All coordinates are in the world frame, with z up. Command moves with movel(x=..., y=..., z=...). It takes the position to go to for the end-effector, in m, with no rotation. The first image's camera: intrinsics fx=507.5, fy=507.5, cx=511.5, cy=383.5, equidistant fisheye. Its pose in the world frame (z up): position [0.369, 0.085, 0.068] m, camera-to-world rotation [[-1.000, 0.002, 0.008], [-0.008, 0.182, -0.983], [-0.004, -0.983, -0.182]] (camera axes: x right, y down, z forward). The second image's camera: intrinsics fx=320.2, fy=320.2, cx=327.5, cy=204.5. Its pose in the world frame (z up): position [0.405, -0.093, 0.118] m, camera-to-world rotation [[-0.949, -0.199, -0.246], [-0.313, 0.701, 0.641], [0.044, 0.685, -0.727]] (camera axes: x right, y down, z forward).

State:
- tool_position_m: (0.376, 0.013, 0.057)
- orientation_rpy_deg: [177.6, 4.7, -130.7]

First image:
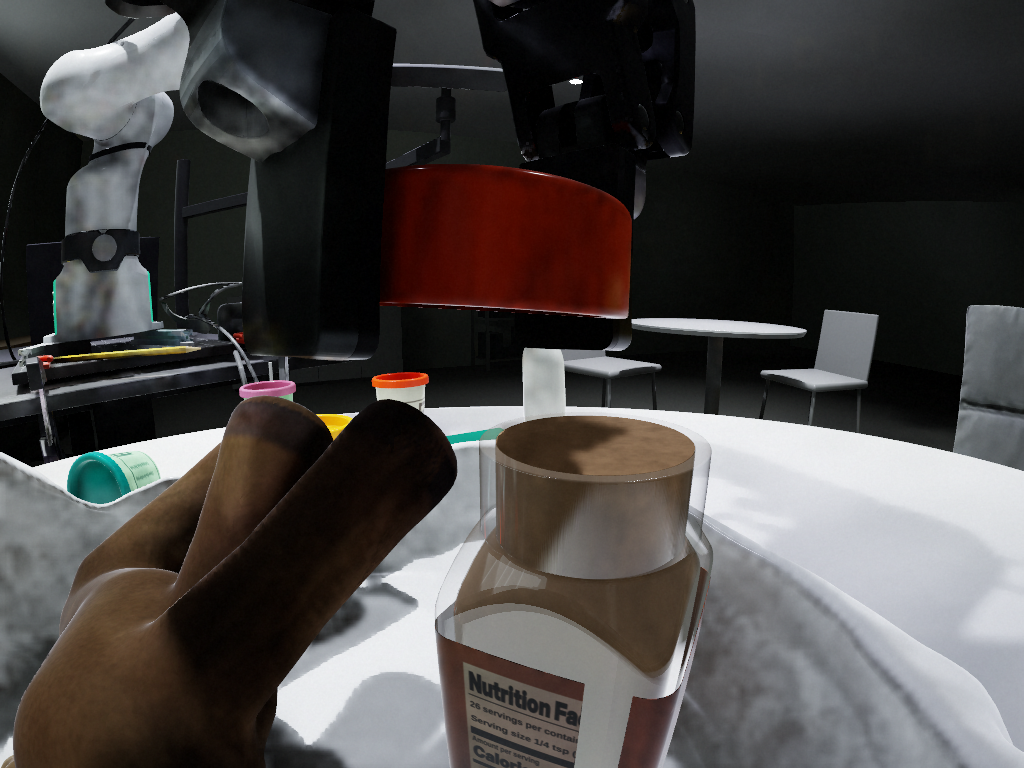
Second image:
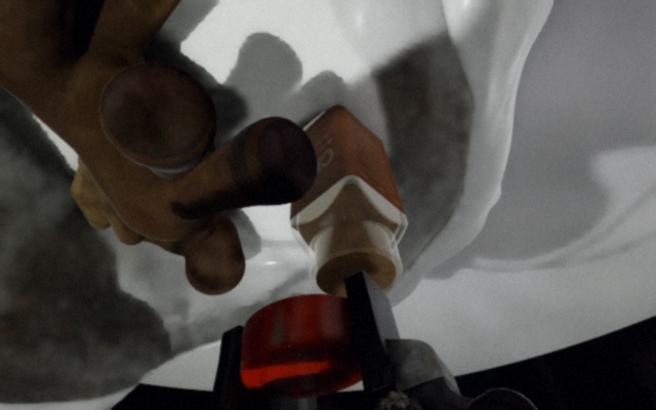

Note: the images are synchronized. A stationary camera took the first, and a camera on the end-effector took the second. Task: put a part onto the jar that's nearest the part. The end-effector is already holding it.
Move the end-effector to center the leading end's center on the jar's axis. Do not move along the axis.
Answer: movel(x=0.357, y=0.008, z=0.057)
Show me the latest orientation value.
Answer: [177.6, 4.7, -130.7]
